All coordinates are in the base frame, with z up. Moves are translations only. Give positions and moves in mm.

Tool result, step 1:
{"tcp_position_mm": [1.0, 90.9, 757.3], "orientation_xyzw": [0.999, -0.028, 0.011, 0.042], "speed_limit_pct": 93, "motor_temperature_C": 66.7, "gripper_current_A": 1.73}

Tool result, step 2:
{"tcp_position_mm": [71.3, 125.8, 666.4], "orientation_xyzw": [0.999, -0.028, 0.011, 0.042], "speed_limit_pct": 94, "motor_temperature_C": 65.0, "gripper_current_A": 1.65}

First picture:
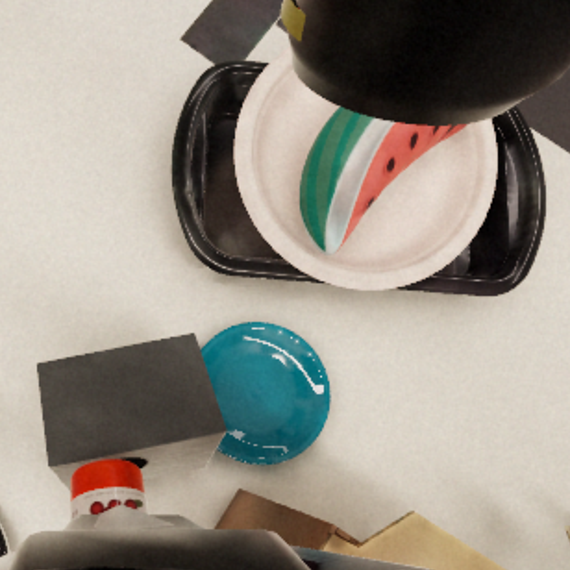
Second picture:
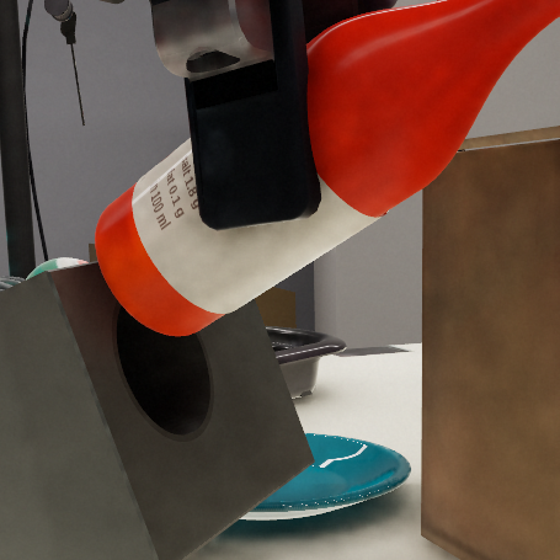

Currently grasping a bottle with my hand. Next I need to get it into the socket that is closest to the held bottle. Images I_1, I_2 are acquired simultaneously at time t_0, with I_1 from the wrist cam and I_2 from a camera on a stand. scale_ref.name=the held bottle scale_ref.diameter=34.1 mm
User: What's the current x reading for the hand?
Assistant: 71.3

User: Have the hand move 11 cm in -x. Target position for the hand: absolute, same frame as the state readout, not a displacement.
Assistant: [-38.7, 125.8, 666.4]

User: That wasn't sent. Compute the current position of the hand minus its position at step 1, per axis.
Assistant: [70.3, 34.9, -90.9]
